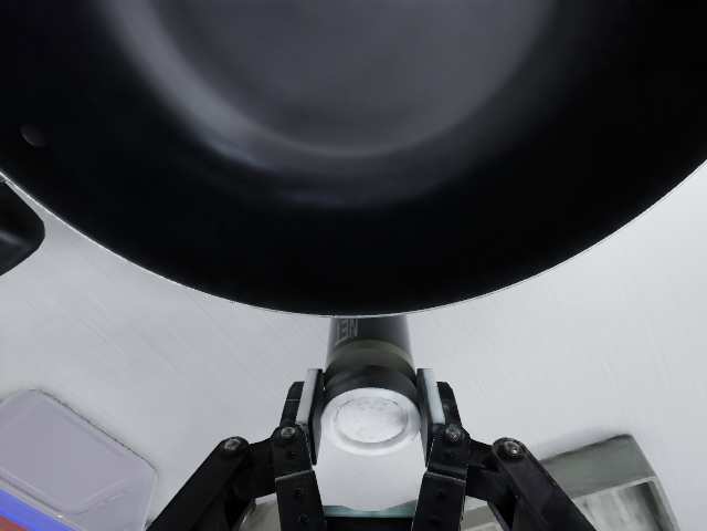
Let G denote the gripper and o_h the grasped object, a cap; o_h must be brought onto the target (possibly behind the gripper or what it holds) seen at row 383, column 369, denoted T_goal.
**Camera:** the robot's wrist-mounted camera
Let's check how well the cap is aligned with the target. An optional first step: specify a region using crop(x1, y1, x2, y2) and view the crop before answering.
crop(280, 300, 440, 460)
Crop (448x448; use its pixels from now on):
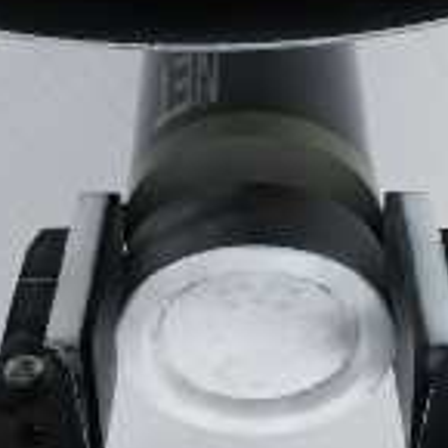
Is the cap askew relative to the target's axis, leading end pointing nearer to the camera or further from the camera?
Nearer
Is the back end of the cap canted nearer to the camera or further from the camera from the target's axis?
Further
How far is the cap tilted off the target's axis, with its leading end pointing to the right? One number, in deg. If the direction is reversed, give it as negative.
-1
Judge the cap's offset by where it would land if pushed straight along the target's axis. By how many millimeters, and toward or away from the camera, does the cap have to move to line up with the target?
3.2 mm toward the camera.
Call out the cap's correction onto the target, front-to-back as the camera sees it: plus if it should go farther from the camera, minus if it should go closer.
-3.2 mm
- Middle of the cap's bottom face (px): (253, 278)
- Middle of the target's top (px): (252, 234)
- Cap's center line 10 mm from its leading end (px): (254, 332)
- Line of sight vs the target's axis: 46°
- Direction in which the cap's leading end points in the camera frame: [0.01, -0.54, 0.84]
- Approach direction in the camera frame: [0.03, -0.51, 0.86]
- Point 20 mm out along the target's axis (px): (253, 338)
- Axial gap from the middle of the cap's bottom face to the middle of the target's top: 0.0059 m
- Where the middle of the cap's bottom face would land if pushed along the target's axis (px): (252, 249)
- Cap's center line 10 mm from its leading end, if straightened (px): (253, 331)
